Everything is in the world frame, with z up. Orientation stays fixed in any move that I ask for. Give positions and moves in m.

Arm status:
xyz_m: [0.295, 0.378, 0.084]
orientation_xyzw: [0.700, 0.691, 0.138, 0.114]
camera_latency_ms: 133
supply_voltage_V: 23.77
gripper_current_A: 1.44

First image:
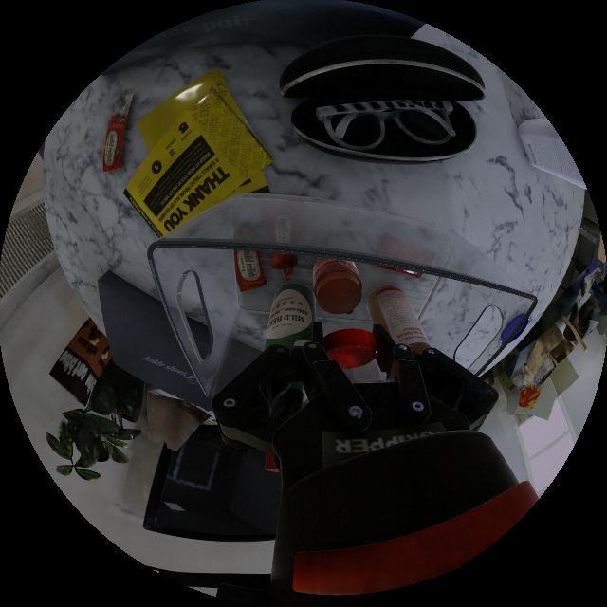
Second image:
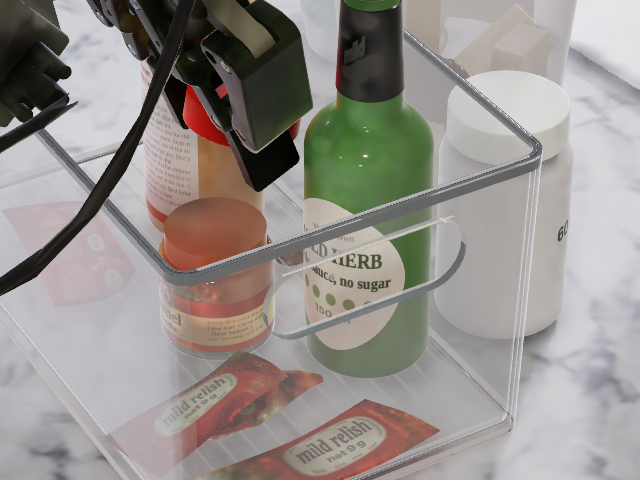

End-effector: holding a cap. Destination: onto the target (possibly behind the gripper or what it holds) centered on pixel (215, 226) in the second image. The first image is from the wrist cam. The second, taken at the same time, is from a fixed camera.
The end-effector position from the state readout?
[0.295, 0.378, 0.084]

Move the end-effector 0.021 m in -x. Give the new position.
[0.274, 0.378, 0.084]

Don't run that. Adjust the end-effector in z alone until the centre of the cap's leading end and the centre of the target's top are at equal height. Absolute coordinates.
[0.295, 0.378, 0.044]
